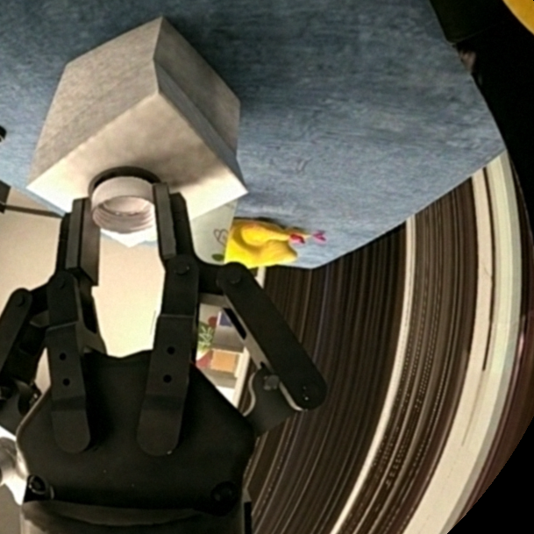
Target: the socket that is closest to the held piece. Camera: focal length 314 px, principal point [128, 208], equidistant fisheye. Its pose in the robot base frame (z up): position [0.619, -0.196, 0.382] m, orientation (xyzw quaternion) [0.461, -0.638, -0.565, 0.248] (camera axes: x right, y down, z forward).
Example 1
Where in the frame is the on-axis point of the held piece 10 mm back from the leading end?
[125, 214]
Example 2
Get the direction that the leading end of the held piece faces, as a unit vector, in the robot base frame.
[-0.22, 0.35, -0.91]
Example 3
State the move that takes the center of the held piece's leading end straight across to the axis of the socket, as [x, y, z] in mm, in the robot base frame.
[-1.4, 0.3, 0.5]
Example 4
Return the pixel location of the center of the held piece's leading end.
[125, 197]
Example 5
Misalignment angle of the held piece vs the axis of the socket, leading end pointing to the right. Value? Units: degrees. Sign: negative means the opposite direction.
0
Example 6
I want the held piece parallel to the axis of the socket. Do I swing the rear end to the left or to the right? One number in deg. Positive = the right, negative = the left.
0
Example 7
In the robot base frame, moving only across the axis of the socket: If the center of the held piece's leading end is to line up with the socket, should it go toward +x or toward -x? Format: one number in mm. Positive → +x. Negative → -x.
-1
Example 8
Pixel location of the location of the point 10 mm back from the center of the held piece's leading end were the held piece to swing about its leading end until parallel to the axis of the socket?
[125, 213]
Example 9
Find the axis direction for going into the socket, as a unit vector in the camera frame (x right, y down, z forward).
[-0.02, -0.80, 0.60]
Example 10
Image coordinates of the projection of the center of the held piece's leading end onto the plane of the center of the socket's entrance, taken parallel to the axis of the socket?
[125, 190]
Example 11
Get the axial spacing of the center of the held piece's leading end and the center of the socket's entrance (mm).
4 mm
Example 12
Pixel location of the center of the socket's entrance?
[125, 192]
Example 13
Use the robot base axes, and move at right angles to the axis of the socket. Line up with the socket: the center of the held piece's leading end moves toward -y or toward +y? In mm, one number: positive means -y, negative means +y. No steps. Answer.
0
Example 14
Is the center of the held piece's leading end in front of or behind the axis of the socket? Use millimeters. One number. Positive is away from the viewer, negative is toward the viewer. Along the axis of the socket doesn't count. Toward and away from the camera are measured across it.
-2
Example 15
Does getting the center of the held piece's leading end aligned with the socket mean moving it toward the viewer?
No
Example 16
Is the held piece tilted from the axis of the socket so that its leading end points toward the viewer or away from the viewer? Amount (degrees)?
Toward, 1 deg
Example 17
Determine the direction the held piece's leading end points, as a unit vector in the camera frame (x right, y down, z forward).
[-0.02, -0.82, 0.58]
